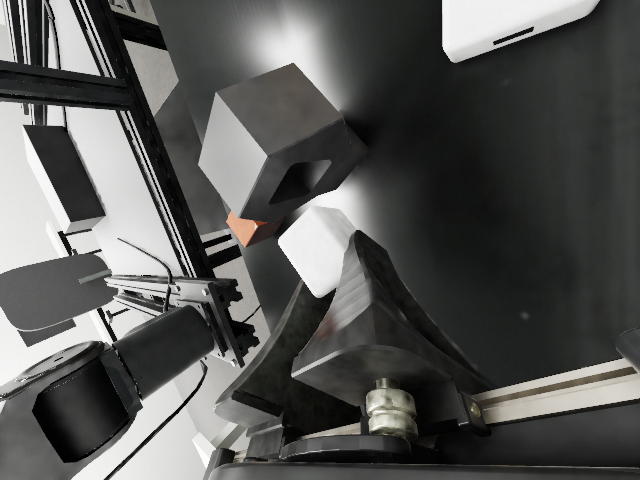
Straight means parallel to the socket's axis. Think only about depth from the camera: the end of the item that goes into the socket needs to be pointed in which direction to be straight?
Toward the camera

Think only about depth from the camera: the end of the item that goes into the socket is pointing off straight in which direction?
Away from the camera

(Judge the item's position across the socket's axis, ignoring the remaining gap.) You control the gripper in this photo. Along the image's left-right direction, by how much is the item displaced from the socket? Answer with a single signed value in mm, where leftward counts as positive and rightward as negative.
+10.3 mm
